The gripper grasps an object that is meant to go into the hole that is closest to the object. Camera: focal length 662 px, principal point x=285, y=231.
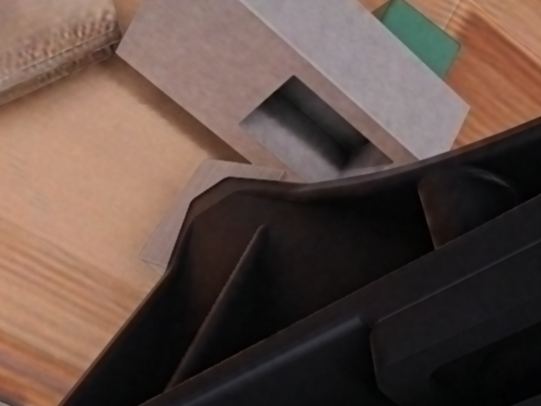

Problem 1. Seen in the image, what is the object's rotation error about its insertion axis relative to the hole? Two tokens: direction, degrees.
clockwise 25

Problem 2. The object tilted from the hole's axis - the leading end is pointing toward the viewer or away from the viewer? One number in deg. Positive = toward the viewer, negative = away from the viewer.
9

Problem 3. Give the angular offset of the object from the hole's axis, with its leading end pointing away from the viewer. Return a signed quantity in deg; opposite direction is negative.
-9

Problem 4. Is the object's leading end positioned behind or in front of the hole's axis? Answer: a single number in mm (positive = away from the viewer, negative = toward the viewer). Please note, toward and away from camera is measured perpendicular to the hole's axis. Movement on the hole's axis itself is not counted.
-2.0

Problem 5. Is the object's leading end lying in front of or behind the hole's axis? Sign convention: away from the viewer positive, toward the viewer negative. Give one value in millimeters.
-2.0

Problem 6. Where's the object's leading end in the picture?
x=277, y=200

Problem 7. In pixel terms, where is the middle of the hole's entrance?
x=311, y=142

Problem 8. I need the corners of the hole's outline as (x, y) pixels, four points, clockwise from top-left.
x=237, y=124, x=293, y=74, x=394, y=162, x=325, y=197

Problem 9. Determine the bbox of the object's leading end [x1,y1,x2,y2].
[203, 157, 352, 244]

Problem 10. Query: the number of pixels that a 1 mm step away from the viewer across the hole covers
2.2

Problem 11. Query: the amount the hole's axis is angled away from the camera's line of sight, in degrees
56°

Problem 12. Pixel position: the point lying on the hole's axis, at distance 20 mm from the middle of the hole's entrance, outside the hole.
x=275, y=200

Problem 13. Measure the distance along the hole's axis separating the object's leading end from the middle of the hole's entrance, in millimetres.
20.8 mm

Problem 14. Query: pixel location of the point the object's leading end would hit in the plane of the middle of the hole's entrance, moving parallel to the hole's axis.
x=315, y=139
